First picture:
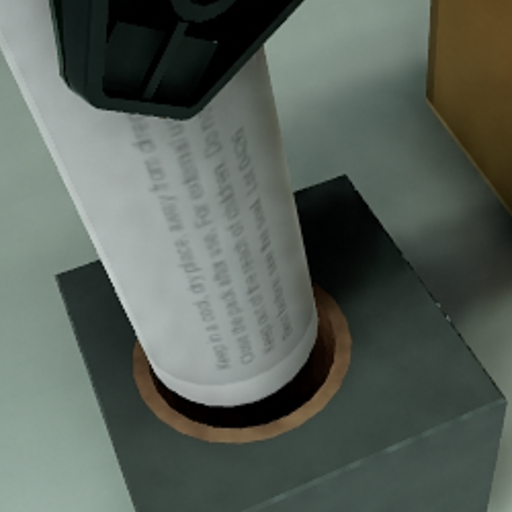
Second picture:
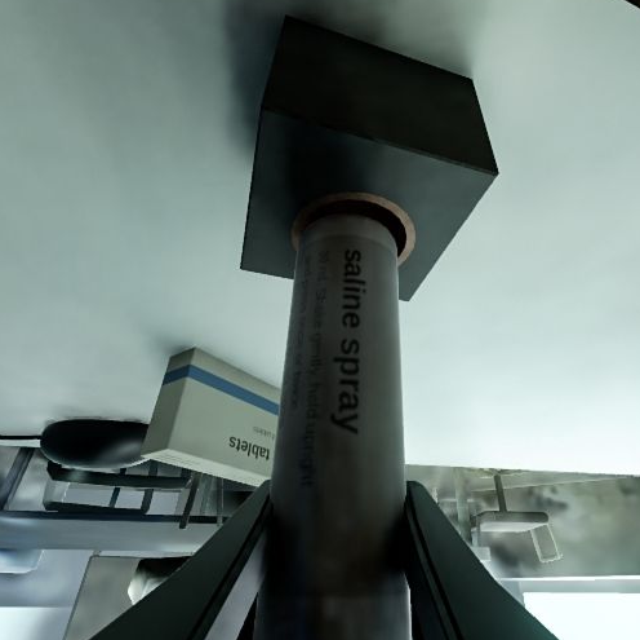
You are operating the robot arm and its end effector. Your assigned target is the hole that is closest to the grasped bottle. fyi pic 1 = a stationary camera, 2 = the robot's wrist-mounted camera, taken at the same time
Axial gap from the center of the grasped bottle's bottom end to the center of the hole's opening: 1.2 mm
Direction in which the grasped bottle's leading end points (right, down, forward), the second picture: [0.01, -0.85, 0.52]
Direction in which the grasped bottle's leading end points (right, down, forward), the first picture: [0.11, 0.63, 0.77]
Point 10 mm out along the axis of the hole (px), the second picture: (352, 267)
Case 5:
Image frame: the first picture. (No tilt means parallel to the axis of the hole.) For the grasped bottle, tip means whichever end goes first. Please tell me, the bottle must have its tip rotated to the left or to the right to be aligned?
To the left.
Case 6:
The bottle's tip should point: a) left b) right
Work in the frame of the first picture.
a
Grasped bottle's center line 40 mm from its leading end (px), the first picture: (176, 160)
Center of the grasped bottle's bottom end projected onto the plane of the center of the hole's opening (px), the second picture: (347, 240)
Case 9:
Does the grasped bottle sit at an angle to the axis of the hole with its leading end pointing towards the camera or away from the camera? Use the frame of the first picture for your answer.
Away
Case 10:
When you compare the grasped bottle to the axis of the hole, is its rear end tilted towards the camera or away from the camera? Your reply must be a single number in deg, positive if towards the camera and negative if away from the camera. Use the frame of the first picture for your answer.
2.3
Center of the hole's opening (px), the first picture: (242, 347)
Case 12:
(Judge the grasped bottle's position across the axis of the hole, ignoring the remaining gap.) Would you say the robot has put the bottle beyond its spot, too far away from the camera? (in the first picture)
Yes
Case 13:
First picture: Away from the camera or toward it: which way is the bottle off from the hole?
away
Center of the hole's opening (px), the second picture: (353, 240)
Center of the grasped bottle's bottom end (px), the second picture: (347, 243)
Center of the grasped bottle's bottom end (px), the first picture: (234, 337)
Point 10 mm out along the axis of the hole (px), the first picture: (234, 307)
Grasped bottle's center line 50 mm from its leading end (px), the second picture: (340, 424)
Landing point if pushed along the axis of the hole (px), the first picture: (235, 341)
